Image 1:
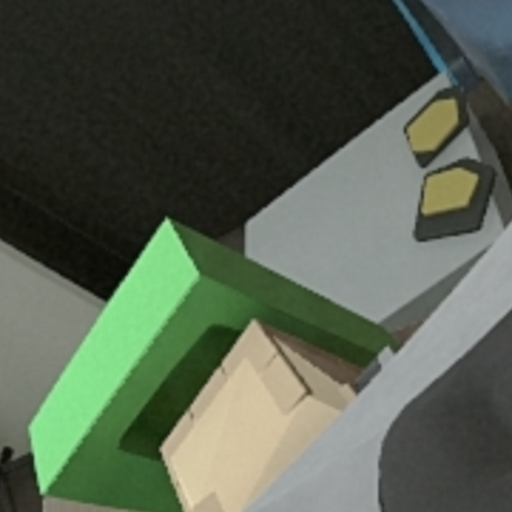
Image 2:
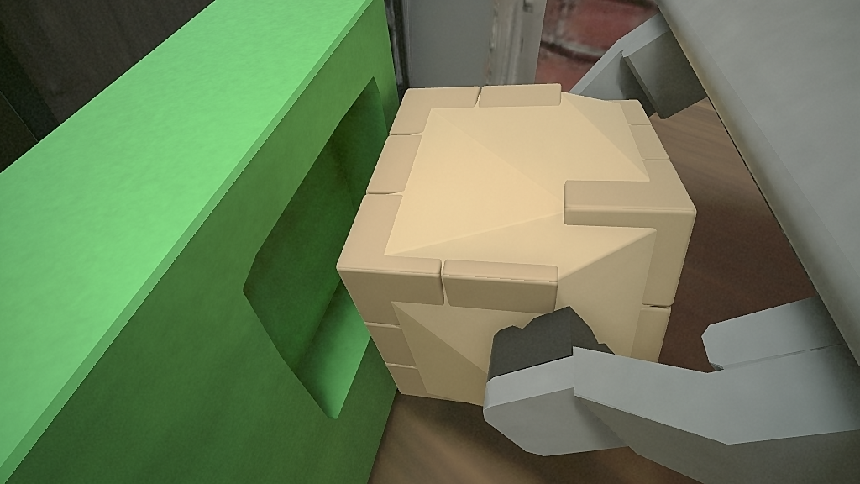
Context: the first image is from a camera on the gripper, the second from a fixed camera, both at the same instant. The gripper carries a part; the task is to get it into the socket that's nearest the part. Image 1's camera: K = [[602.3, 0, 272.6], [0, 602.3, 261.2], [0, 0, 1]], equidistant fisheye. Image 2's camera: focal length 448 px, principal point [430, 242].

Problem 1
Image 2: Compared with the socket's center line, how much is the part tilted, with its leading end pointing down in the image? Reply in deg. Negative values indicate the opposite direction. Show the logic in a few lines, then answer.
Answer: Leading end at [402, 246]
50 mm back along its center line: [616, 257]
If it were straight, that would be at [613, 279]
The difference has a component of 22.7 px up in the image
At about 4.45 px/mm, that's 22.7 / 4.45 = 5.1 mm
Its back end leans asin(5.1 / 50) = 6° that way, so its leading end points down in the image
Answer: 6
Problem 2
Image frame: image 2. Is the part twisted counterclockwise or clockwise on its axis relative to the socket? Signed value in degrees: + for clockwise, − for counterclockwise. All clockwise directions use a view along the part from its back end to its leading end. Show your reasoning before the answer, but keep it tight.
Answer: Across its leading end, its midline runs from [373, 344] to [424, 173]
Matched to the socket, that would run from [373, 344] to [424, 172]
So it's rolled about 0°
Answer: 0
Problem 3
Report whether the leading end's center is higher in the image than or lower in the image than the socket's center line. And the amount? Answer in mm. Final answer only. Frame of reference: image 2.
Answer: higher, 4.2 mm
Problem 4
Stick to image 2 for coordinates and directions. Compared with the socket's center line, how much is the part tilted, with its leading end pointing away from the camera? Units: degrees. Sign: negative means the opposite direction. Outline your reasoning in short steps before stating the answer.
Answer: If it were straight, the part would be seen about 74° from end-on
It's seen about 73° from end-on
Its back end leans 74 - 73 = 1° toward the camera, so its leading end points away from the camera
Answer: 1
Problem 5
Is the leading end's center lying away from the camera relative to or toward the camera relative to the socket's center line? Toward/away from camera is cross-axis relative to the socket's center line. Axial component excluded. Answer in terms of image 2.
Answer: away
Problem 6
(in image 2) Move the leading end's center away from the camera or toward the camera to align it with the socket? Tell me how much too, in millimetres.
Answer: toward, 11.5 mm
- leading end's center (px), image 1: [268, 409]
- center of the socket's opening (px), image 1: [227, 410]
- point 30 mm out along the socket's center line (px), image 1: [261, 476]
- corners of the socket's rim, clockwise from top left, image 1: [210, 319], [337, 368], [241, 477], [110, 451]
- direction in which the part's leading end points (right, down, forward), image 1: [-0.38, -0.44, 0.81]
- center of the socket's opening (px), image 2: [354, 255]
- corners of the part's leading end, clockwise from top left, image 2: [406, 87], [437, 235], [399, 394], [333, 267]
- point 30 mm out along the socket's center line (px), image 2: [484, 278]
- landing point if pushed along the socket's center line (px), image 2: [374, 241]
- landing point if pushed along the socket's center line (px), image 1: [259, 394]
